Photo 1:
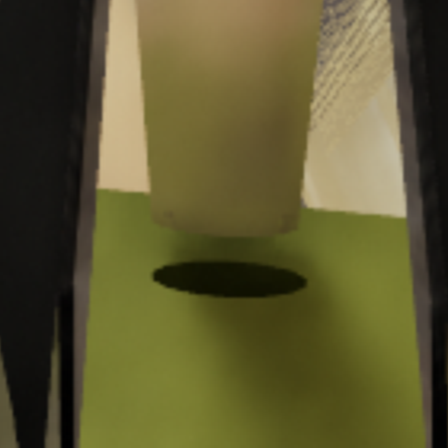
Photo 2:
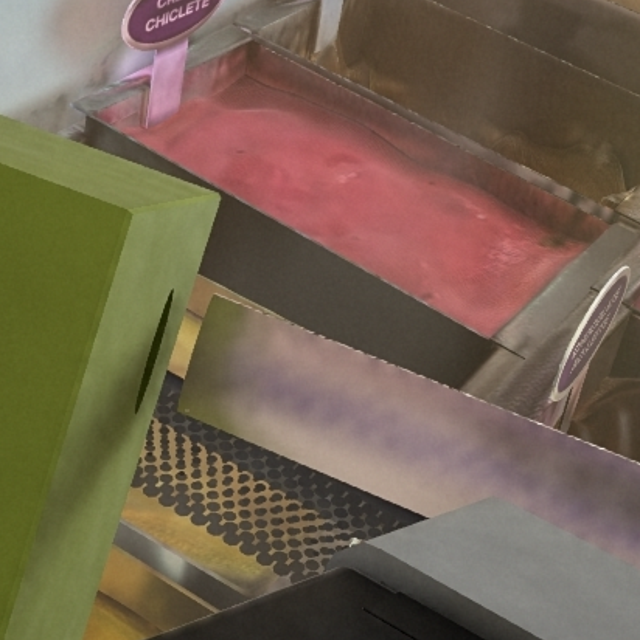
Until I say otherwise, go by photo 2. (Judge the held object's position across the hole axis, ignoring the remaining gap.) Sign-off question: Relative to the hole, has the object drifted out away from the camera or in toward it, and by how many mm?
Out away from the camera, 4.2 mm
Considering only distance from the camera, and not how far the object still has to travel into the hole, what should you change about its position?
Move it closer to the camera
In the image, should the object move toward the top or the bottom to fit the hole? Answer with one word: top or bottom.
bottom
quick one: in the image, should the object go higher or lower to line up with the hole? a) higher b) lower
b
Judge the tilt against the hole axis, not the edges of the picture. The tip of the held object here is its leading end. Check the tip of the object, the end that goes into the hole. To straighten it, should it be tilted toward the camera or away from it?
Toward the camera
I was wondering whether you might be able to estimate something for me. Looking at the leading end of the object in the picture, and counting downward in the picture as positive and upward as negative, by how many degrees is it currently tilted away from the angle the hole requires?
-2°
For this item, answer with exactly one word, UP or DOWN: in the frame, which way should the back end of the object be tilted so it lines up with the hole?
UP
